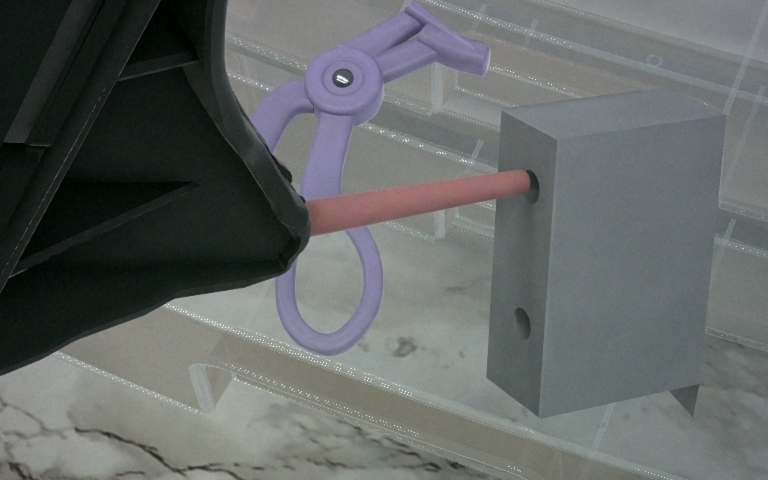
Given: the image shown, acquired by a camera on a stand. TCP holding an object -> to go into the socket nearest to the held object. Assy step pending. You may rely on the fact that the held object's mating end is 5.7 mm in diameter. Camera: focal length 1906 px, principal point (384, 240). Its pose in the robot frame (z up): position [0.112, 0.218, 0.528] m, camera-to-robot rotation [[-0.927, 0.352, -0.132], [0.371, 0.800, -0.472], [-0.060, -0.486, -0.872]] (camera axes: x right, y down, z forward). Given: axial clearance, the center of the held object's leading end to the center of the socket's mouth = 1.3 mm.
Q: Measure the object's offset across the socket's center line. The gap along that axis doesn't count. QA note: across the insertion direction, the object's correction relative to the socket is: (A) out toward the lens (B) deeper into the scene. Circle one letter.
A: B
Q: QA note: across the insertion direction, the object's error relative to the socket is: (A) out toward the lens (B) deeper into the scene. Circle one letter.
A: A
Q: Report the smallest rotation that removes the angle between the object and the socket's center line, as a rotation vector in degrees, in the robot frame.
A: [1, 2, -2]
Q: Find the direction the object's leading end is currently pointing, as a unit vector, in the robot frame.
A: [-0.91, -0.04, -0.41]
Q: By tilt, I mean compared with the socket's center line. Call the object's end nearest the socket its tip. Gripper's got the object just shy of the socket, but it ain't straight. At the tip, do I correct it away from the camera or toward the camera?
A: Toward
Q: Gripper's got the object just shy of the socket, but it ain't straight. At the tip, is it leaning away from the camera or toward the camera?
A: Away
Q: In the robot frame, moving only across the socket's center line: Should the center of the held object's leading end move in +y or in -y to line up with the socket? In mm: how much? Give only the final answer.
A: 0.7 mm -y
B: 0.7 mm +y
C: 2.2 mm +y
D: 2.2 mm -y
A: B
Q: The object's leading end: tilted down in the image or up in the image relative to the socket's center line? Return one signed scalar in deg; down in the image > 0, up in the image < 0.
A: -1
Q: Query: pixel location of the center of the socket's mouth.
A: (530, 186)
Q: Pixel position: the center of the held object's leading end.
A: (525, 180)
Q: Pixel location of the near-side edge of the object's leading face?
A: (532, 179)
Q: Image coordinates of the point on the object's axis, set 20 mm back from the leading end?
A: (439, 195)
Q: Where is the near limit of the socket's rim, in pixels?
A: (539, 185)
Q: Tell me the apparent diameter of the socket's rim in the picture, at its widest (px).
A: 34
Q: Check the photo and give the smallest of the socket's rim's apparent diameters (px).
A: 18
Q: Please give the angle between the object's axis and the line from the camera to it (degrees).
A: 56
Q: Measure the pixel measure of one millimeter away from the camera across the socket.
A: 2.7
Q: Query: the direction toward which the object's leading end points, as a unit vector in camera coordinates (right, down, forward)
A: [0.85, -0.16, 0.50]
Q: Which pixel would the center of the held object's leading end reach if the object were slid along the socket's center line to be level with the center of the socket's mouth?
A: (531, 179)
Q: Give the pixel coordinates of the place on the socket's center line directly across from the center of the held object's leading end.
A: (524, 187)
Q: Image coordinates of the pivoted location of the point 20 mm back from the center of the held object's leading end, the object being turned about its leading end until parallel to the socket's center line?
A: (436, 194)
